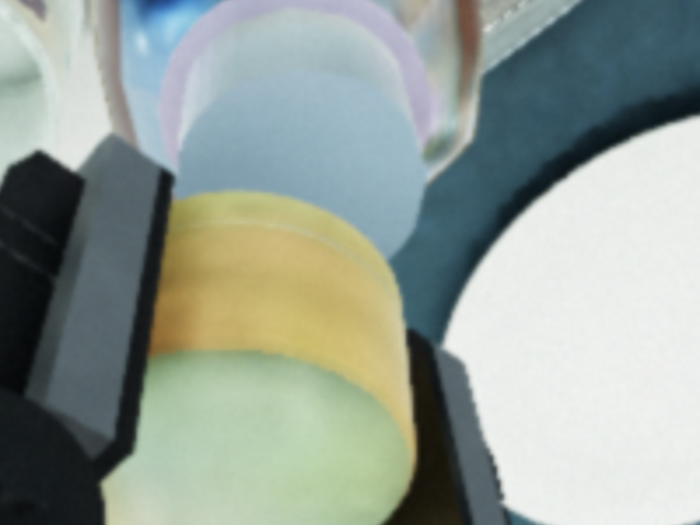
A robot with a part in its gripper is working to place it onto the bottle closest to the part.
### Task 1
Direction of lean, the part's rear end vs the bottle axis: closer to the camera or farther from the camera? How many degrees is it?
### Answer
6° farther
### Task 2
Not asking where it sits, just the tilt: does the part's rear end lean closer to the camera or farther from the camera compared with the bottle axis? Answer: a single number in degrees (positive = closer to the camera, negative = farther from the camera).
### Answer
-6
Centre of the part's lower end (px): (243, 318)
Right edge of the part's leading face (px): (401, 318)
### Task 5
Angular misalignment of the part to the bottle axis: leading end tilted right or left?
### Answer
Right
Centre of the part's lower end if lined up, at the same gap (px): (304, 238)
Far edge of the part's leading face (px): (247, 423)
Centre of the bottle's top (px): (301, 187)
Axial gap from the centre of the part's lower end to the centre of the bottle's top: 10.3 mm
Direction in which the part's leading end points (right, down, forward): [0.02, -0.50, 0.86]
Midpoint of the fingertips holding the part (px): (234, 348)
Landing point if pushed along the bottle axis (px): (244, 263)
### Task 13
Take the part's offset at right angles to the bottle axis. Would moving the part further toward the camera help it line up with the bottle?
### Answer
Yes
